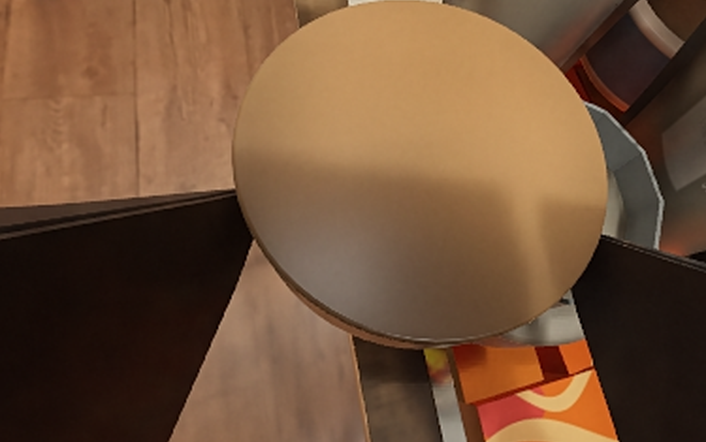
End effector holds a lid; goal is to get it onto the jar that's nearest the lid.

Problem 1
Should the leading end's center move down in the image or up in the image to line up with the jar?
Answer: up
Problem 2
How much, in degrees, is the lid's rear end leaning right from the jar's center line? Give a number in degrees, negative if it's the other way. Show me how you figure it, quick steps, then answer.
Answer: Leading end at (422, 184)
10 mm back along its center line: (430, 166)
If it were straight, that would be at (430, 166)
The difference has a component of 0.3 px right
At about 4.46 px/mm, that's 0.3 / 4.46 = 0.1 mm
Its rear end leans asin(0.1 / 10) = 1° that way, so its leading end points left
Answer: 1
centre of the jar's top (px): (561, 186)
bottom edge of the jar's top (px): (574, 304)
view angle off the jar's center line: 37°
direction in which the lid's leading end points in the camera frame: [-0.23, 0.32, 0.92]
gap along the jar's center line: 10.7 mm
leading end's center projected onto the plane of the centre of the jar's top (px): (416, 199)
